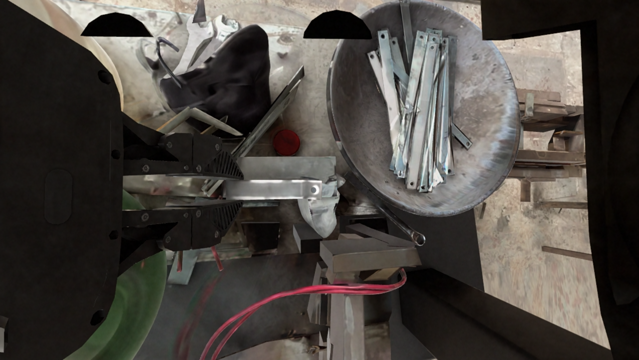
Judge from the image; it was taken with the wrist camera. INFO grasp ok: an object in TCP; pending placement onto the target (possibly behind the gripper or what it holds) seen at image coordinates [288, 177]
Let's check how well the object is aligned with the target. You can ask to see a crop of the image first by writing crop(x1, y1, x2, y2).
crop(160, 70, 390, 300)
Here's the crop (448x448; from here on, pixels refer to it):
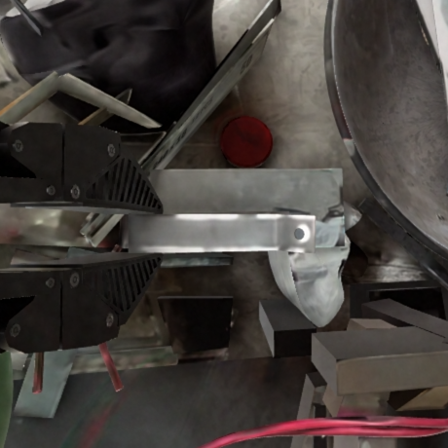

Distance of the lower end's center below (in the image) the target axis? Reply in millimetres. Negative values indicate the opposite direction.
12

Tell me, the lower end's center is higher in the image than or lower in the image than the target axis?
lower

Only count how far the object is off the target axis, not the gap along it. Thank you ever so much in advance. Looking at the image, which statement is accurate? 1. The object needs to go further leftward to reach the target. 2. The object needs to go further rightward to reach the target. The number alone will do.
2

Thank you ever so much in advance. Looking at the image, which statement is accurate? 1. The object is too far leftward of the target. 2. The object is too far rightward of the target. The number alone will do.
1

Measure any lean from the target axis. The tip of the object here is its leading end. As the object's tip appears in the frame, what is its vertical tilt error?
Tip tilted up

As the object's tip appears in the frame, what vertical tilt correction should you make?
Tip tilted down

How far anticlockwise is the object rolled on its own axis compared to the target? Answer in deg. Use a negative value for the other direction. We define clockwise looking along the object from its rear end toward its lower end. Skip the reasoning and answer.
-1

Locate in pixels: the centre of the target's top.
[249, 209]

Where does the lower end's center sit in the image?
[216, 226]

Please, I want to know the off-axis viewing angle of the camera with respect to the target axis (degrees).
6

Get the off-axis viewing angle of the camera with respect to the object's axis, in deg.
9

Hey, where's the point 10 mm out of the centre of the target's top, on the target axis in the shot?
[249, 207]

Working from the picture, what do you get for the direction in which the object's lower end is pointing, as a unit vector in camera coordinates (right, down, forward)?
[-0.35, -0.04, 0.94]

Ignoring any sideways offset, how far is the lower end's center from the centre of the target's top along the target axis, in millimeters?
Hard to tell from nearly end-on: probably 0 to 24 mm. A look from the side would help.

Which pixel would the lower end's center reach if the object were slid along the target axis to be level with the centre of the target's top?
[216, 227]

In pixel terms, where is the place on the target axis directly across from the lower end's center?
[249, 207]
